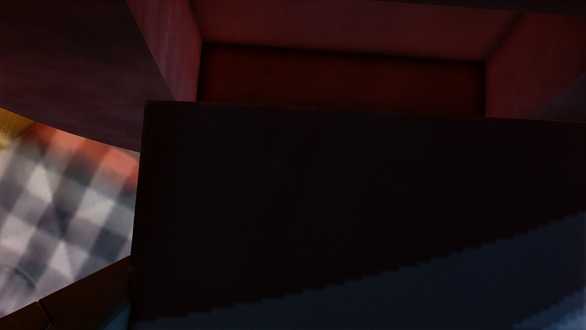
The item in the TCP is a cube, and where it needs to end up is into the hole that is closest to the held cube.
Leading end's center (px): (346, 154)
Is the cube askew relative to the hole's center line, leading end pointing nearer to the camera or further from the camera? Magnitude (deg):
Nearer, 3°
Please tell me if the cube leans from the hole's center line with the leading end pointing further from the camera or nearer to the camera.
Nearer
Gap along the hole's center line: 6.7 mm
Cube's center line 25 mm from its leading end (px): (342, 298)
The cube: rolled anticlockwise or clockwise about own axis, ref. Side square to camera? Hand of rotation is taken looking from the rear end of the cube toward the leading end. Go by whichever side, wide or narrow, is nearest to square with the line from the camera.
Clockwise
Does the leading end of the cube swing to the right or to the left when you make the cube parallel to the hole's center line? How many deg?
Right, 1°
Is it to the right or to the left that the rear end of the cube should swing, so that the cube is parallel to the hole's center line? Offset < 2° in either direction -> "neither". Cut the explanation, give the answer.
neither
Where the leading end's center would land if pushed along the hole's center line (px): (348, 118)
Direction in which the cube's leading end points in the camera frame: [0.05, -0.98, 0.18]
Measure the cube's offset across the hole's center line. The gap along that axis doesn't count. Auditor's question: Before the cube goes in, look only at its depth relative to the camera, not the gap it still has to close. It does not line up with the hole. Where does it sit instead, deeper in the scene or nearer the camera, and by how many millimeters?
Deeper in the scene, 13.8 mm
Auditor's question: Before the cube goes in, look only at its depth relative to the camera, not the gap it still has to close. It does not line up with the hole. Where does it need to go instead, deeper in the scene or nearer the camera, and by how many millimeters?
Nearer the camera, 13.8 mm
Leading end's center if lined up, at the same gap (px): (350, 132)
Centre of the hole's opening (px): (353, 92)
